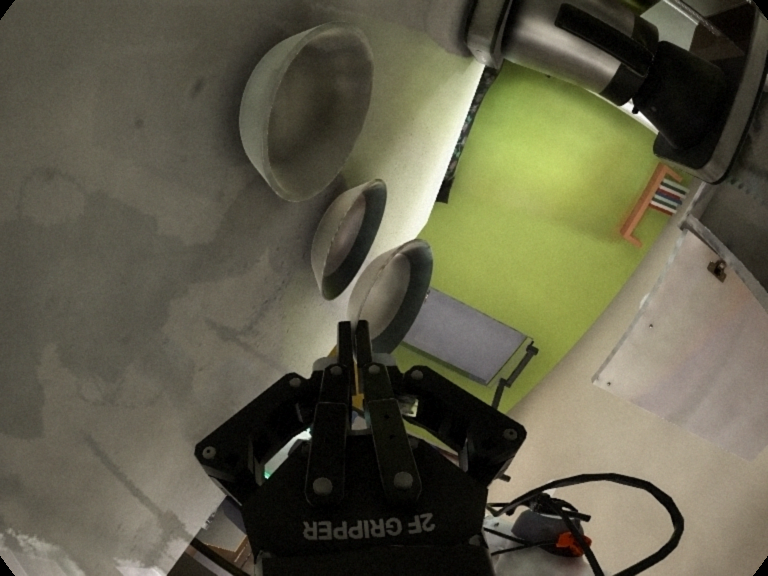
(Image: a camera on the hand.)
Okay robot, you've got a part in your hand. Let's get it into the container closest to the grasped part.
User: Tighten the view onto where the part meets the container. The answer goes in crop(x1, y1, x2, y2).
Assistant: crop(140, 180, 500, 540)
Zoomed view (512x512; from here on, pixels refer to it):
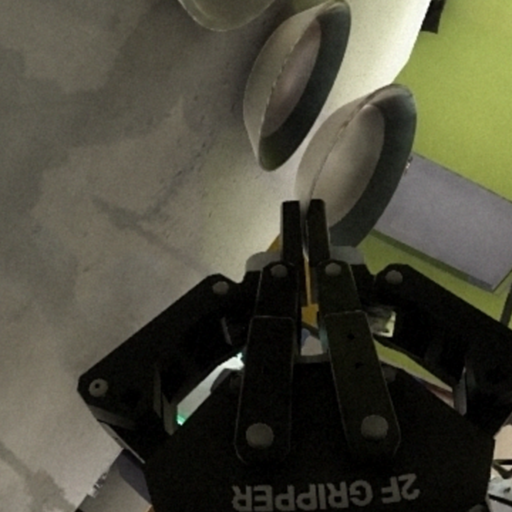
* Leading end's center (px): (331, 161)
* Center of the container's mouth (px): (308, 86)
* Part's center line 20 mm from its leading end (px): (367, 179)
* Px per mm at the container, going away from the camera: 0.6
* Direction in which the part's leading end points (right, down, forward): [-0.81, -0.39, 0.43]

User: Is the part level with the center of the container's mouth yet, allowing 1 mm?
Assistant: No
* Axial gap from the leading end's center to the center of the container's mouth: 2.6 cm
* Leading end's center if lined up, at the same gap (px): (357, 108)
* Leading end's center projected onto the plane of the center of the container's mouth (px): (283, 137)

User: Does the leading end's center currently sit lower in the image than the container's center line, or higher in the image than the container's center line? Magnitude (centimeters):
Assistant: Lower, 2.7 cm

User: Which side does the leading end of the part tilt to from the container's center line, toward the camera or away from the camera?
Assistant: Away

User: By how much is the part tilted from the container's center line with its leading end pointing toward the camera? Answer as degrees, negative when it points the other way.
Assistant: -17

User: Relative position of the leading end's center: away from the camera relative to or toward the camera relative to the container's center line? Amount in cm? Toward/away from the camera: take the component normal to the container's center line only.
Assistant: Hard to tell from this view: probably between 0.7 cm toward and 0.4 cm away. I'd look again from closer, or from another side.
